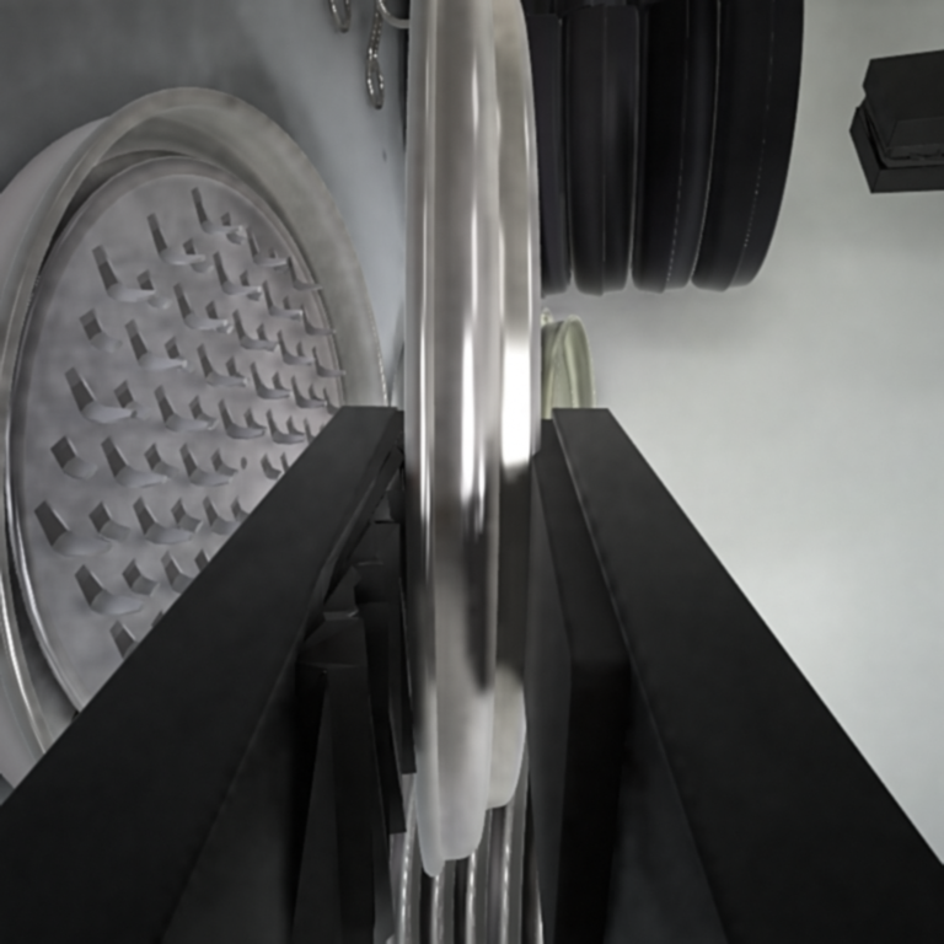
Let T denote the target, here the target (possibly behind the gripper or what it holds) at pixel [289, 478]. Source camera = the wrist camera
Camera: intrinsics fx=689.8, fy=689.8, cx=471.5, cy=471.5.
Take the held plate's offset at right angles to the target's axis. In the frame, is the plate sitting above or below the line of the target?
Above

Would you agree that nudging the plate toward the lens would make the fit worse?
Yes

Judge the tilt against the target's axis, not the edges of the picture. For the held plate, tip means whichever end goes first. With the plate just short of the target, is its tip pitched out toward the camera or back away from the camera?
Out toward the camera

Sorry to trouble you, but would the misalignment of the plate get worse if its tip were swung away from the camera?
No
